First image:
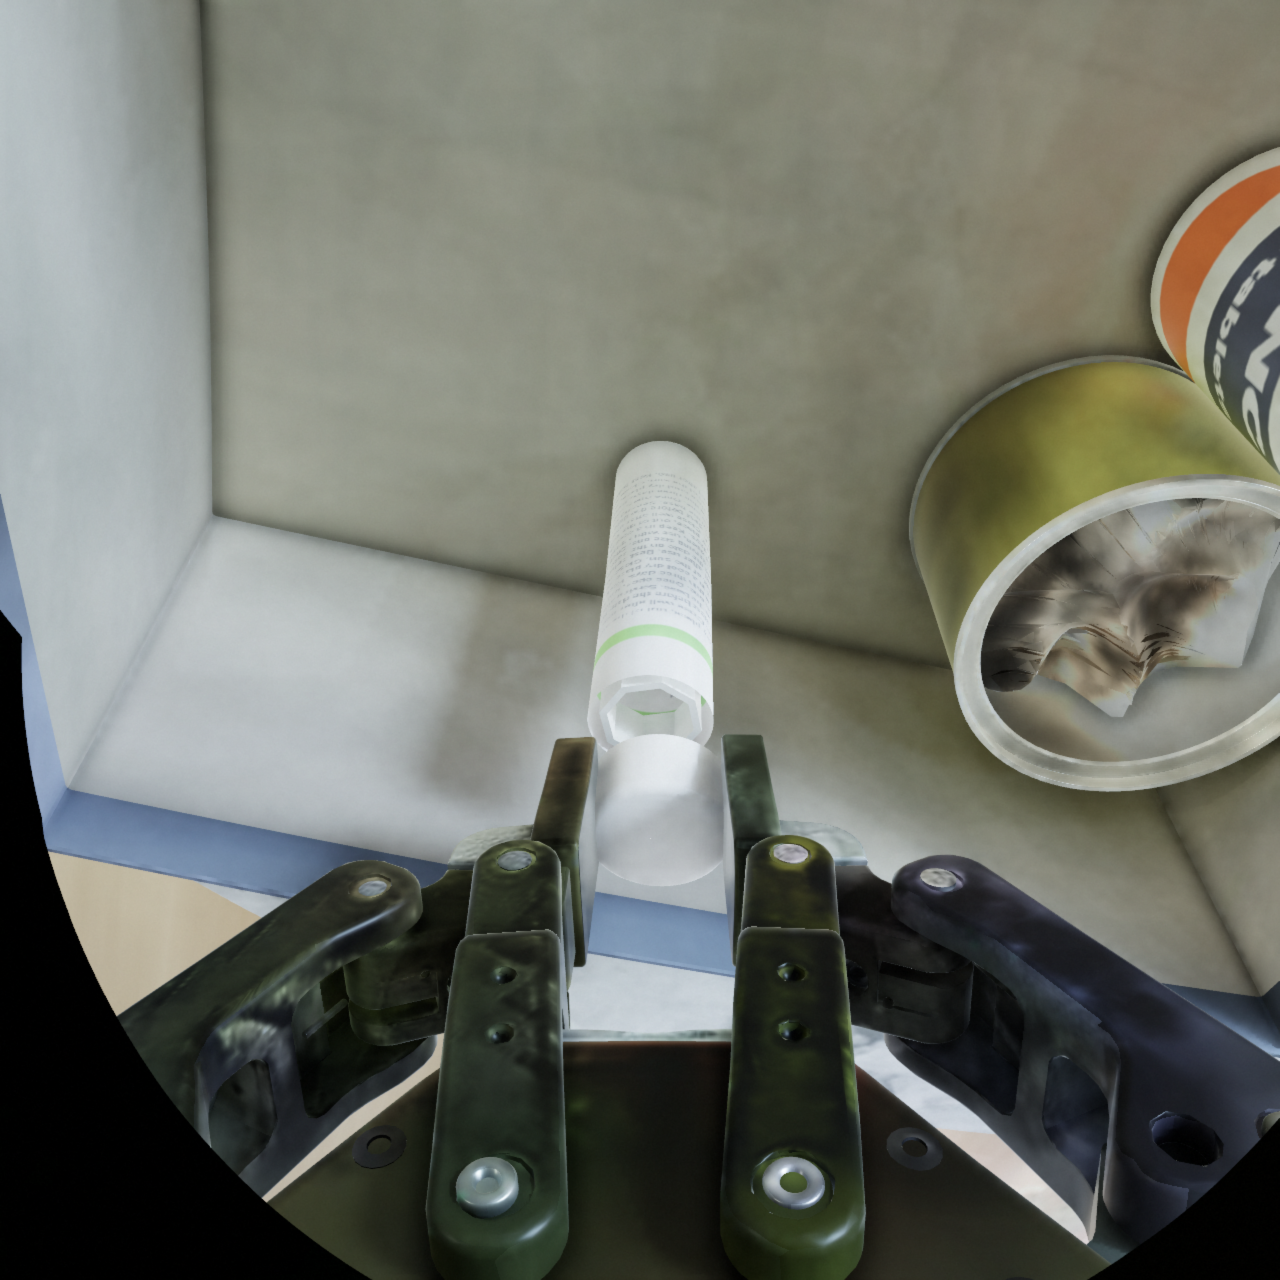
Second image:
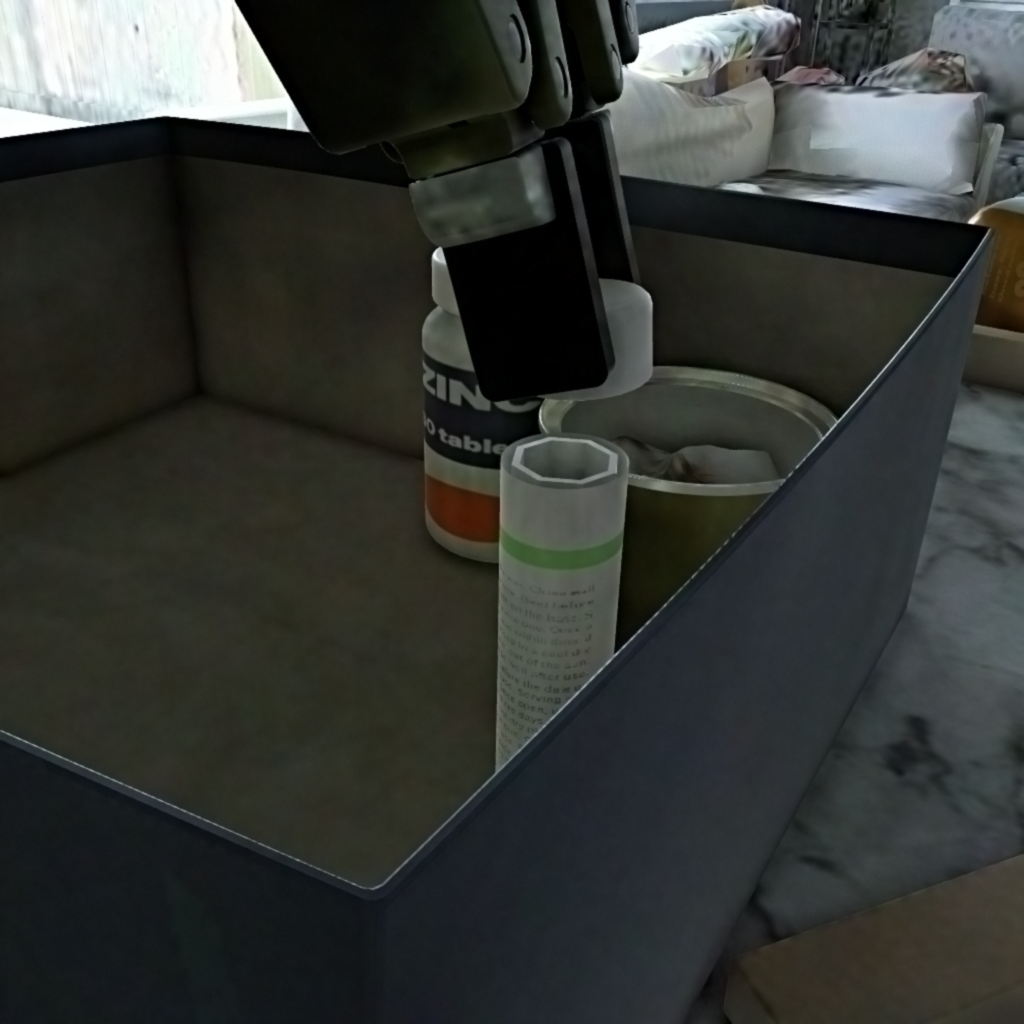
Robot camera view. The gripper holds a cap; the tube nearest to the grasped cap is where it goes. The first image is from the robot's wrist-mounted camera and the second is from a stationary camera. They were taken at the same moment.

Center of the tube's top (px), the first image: (650, 722)
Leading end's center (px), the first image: (660, 786)
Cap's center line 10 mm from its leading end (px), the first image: (659, 824)
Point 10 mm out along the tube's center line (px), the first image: (649, 758)
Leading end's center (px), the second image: (582, 374)
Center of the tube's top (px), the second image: (565, 459)
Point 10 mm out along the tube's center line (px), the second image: (567, 406)
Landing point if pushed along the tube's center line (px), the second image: (578, 455)
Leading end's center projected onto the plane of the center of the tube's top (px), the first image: (661, 729)

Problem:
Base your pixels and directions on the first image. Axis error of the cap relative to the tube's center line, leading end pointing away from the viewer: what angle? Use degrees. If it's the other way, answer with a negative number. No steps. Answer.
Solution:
5

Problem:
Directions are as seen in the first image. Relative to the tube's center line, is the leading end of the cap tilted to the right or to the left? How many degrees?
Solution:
Right, 1 degree

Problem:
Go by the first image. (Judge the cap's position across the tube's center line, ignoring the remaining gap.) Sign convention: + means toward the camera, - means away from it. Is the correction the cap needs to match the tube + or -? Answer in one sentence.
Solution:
The correction is +.

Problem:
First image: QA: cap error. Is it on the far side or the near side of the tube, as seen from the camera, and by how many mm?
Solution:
Far side, 1.8 mm

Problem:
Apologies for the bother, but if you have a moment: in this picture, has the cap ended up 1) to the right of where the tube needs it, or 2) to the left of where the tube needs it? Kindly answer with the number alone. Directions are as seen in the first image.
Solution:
1

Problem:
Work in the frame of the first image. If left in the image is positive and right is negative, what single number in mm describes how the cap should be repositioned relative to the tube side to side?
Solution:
+2.2 mm
